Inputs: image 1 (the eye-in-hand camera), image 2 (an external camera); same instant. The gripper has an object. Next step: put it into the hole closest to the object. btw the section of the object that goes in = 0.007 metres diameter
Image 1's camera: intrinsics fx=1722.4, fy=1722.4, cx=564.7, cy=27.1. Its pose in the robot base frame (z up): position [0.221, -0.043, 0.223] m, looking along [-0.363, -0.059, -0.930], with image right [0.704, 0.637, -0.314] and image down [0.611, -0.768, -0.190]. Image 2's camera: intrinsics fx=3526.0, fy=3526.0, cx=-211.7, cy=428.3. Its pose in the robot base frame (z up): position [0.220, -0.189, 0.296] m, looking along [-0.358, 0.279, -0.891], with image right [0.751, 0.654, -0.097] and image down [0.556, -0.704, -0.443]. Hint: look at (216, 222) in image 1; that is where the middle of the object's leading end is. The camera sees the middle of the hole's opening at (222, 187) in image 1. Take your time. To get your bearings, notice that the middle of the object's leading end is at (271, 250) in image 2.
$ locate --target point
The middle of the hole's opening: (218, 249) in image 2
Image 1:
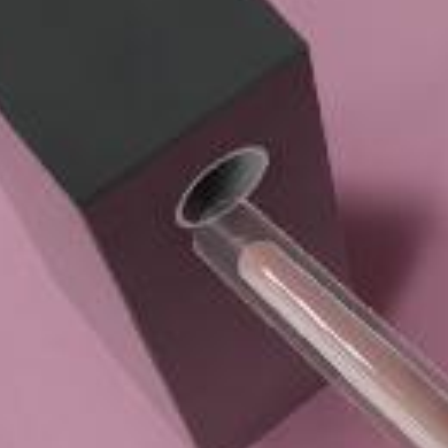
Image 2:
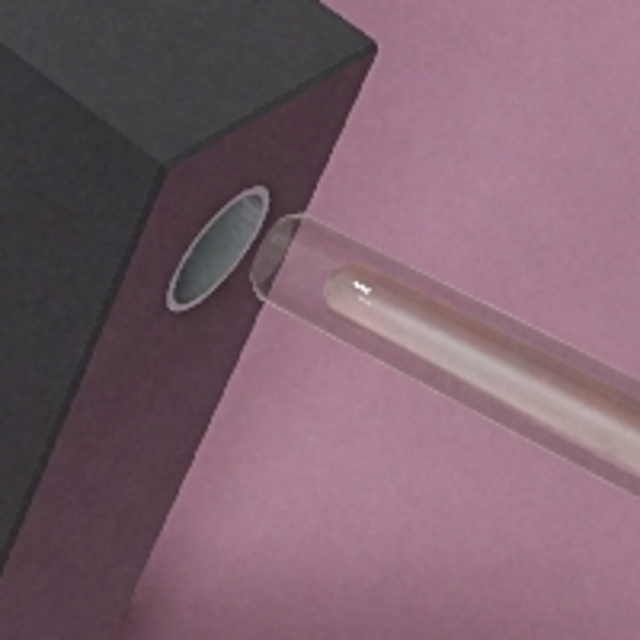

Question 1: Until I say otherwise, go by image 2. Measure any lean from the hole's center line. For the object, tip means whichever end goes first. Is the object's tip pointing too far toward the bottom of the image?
Yes
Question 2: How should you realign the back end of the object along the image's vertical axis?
Tilt it down
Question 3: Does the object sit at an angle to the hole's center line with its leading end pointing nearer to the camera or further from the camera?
further
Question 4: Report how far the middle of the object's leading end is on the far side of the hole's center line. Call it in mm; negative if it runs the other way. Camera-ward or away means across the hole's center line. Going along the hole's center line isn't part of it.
-6.4
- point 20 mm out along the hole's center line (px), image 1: (345, 330)
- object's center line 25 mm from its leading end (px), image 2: (583, 409)
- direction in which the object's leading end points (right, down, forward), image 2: [-0.79, -0.45, 0.42]
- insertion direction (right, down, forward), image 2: [-0.71, -0.60, 0.37]
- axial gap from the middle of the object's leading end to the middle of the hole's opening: 5.3 mm
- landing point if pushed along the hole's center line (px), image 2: (215, 207)
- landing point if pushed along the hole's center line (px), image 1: (184, 184)
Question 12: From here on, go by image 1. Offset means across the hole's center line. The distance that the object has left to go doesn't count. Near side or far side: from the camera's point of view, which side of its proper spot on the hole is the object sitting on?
Near side
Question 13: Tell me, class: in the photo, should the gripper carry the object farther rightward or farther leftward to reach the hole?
It should carry it farther rightward.
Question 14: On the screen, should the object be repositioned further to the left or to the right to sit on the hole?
It should be repositioned further to the right.
